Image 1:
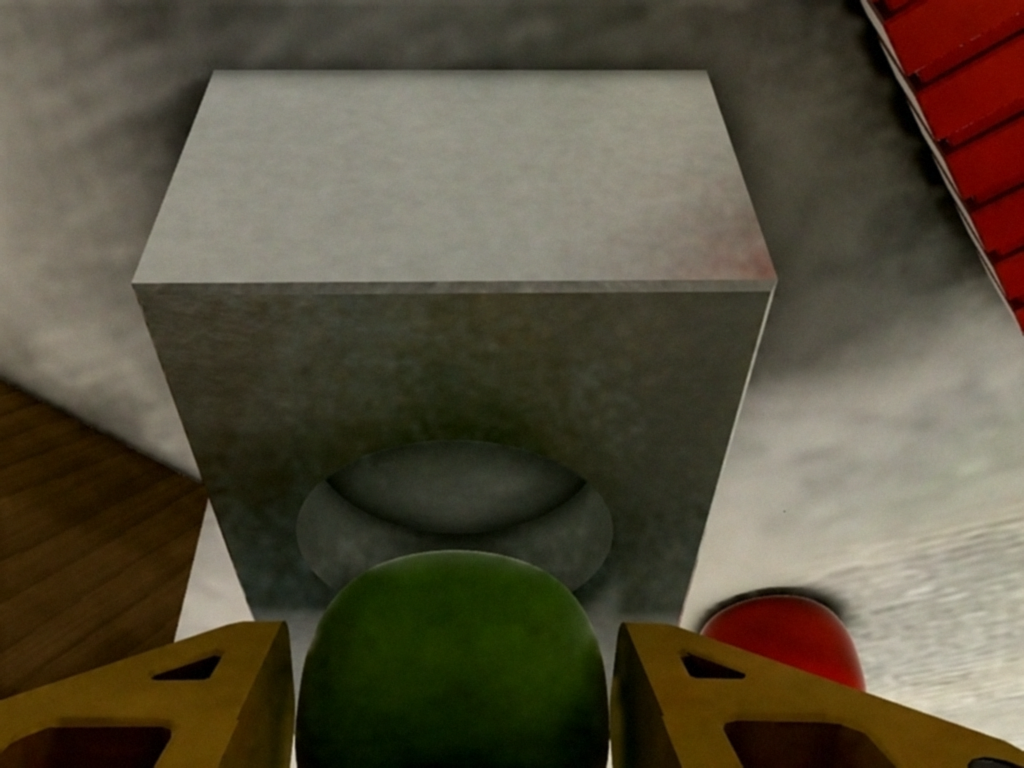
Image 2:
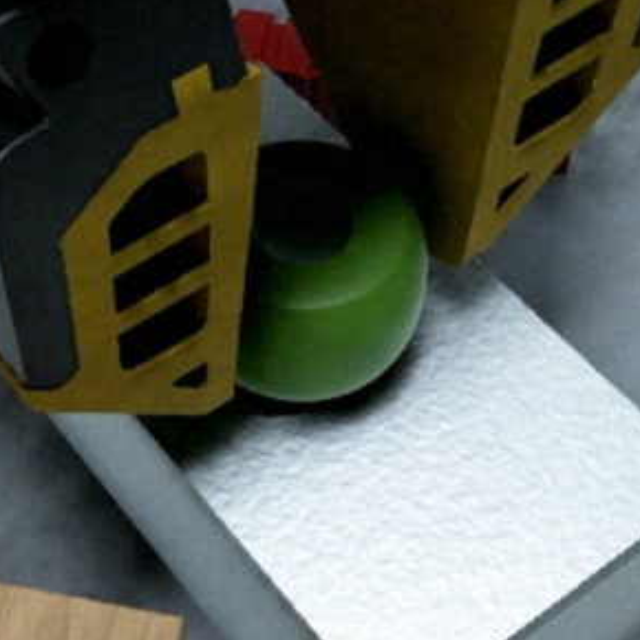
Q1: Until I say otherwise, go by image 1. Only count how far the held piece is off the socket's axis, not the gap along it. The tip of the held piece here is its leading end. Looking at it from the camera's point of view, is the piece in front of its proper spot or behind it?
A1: behind

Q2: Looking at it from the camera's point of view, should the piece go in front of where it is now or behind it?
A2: front
